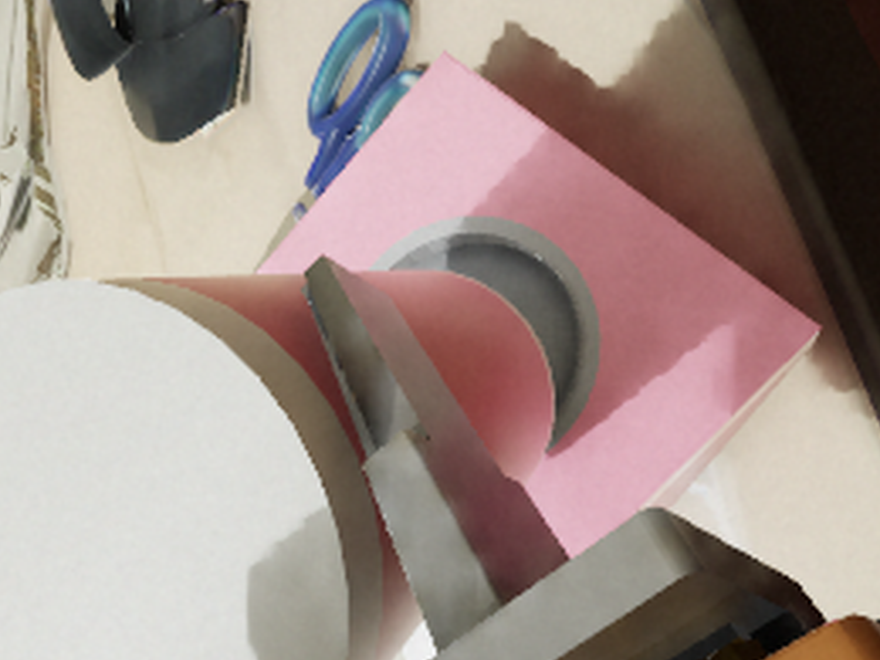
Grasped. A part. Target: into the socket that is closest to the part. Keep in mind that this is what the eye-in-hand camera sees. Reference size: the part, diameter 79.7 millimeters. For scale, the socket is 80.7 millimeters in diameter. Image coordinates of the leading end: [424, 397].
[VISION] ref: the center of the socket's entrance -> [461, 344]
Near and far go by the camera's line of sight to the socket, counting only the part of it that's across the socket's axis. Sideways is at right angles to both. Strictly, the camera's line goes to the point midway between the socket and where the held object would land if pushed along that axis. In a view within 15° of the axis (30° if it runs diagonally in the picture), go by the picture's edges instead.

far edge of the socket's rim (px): [365, 304]
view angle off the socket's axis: 19°
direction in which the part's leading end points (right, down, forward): [0.39, -0.07, 0.92]
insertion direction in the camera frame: [0.42, 0.18, 0.89]
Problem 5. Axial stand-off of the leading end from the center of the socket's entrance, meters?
Unclear from this far: roughly 0.0190 to 0.0490 m. A closer look would help.
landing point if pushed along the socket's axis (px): [453, 406]
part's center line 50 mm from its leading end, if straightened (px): [361, 377]
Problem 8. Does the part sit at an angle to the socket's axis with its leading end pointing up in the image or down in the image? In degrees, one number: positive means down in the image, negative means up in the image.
-13
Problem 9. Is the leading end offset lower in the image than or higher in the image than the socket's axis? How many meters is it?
lower, 0.0208 m
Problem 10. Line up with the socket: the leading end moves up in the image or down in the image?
up
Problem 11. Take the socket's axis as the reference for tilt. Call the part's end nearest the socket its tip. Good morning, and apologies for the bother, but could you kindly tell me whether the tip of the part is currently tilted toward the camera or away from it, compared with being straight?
Away
